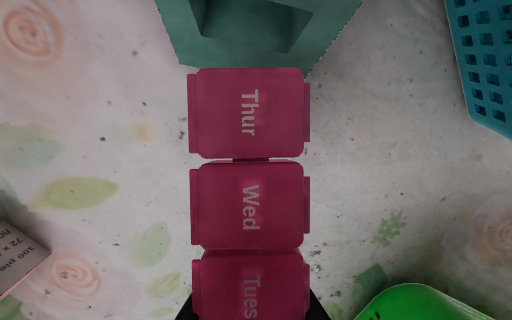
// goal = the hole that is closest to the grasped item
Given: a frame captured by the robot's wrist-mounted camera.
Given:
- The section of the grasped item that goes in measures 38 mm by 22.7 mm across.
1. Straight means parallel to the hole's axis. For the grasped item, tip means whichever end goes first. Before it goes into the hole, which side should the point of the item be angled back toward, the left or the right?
It should be angled back toward the right.

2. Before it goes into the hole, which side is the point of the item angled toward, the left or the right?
It's angled toward the left.

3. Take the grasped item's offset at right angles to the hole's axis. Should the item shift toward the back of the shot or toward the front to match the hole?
Toward the front

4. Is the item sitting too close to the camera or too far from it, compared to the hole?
Too far

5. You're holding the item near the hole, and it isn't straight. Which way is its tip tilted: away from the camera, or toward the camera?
toward

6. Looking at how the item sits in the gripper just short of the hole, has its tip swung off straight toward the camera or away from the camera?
Its tip has swung 9° toward the camera.

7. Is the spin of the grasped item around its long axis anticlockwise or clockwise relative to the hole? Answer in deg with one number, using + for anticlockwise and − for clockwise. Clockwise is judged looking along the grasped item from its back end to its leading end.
+5

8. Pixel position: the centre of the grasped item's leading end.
(250, 78)

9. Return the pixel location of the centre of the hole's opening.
(247, 24)

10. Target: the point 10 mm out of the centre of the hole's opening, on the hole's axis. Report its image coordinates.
(242, 52)

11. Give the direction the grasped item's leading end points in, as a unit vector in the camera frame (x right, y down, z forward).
[-0.01, -1.00, -0.05]

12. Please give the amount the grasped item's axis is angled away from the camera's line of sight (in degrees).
73

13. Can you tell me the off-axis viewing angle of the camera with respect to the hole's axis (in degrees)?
53

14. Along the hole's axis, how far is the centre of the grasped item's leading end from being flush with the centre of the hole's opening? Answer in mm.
16 mm

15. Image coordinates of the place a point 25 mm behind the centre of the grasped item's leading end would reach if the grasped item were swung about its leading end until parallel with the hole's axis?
(239, 148)
